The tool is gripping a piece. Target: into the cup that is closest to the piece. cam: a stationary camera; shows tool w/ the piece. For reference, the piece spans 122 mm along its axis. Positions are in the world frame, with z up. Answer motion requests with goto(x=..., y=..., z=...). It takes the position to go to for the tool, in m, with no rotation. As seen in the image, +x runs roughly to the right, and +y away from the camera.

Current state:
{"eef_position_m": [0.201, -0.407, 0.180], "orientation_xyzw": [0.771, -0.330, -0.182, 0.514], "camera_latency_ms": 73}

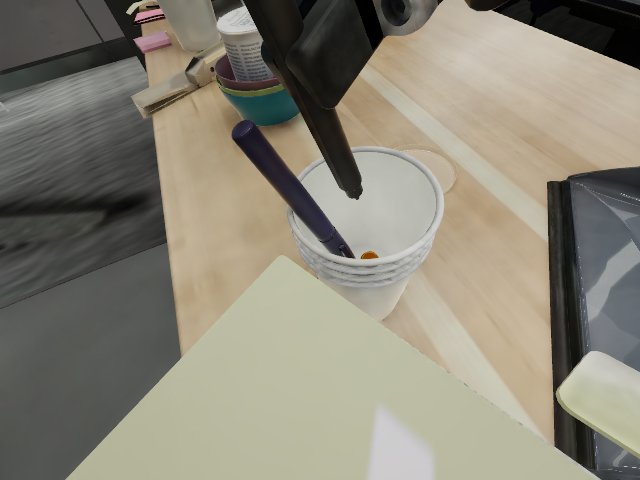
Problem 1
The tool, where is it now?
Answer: [0.201, -0.407, 0.180]
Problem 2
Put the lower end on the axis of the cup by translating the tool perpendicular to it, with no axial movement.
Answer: goto(x=0.204, y=-0.404, z=0.180)
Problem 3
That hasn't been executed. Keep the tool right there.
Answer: goto(x=0.201, y=-0.407, z=0.180)
